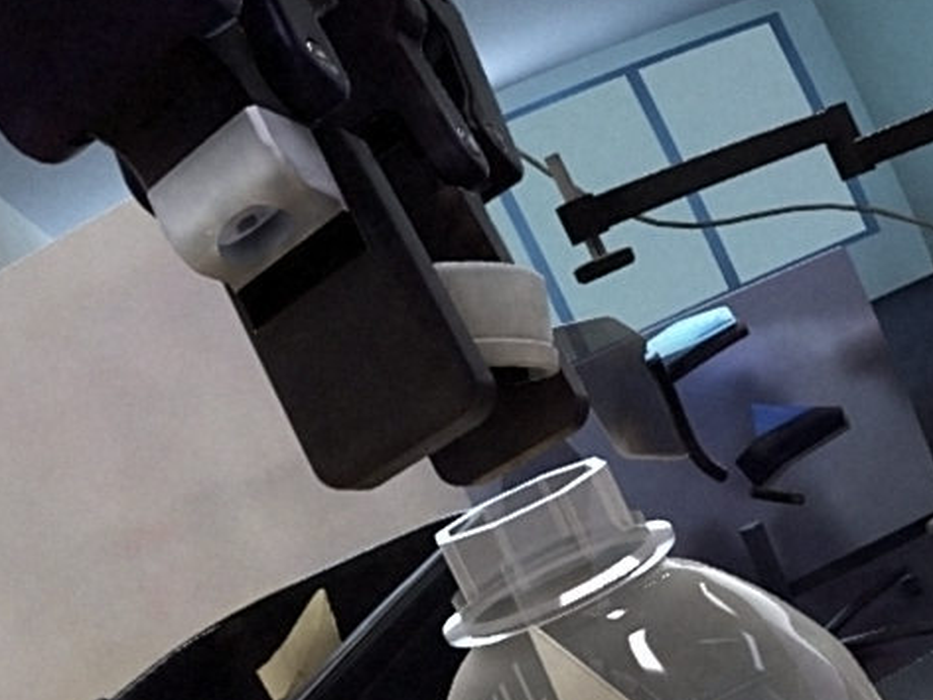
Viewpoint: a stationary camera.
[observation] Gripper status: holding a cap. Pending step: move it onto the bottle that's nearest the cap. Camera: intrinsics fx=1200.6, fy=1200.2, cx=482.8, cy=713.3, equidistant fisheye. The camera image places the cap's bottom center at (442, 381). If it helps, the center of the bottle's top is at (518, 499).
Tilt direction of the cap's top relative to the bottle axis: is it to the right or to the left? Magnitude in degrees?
Right, 20.8°

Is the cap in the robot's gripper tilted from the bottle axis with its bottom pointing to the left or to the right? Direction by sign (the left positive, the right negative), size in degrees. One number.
20.8

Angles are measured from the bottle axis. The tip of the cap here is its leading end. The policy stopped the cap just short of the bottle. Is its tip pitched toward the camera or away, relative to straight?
Its tip is pitched toward the camera.

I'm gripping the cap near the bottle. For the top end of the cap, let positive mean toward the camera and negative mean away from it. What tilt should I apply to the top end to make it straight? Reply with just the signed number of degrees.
8.2

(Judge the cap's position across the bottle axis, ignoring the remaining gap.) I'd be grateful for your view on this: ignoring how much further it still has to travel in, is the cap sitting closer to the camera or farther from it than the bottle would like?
farther

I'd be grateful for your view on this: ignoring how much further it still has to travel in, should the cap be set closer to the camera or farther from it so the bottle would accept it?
closer

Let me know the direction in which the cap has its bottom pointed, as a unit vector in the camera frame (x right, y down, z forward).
[0.09, 0.98, 0.16]

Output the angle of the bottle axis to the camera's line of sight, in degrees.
82.4°

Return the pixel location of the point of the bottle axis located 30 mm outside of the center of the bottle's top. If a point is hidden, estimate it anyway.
(407, 274)

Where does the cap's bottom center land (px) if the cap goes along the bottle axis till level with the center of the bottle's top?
(501, 501)
